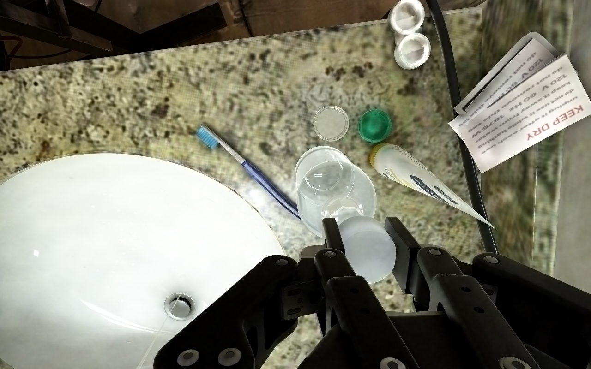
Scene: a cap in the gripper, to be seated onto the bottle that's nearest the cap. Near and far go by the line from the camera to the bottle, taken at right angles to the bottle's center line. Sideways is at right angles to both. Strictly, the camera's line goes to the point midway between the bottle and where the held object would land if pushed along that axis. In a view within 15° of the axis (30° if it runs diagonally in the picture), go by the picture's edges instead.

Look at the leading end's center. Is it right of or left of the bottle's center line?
Right
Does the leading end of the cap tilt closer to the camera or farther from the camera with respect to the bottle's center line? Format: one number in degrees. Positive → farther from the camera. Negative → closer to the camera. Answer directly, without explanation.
-1
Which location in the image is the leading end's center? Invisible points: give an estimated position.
(359, 241)
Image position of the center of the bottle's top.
(347, 224)
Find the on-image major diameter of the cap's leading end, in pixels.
56
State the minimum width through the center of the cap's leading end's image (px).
50
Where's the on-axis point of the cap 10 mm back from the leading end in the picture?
(363, 250)
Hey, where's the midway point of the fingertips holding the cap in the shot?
(358, 234)
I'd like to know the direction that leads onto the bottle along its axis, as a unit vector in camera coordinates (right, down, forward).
[0.00, -0.24, 0.97]
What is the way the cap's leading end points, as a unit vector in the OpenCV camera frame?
[-0.01, -0.26, 0.97]
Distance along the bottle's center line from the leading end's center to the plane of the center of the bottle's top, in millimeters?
28.1 mm
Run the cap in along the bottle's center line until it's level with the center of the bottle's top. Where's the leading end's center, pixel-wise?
(350, 222)
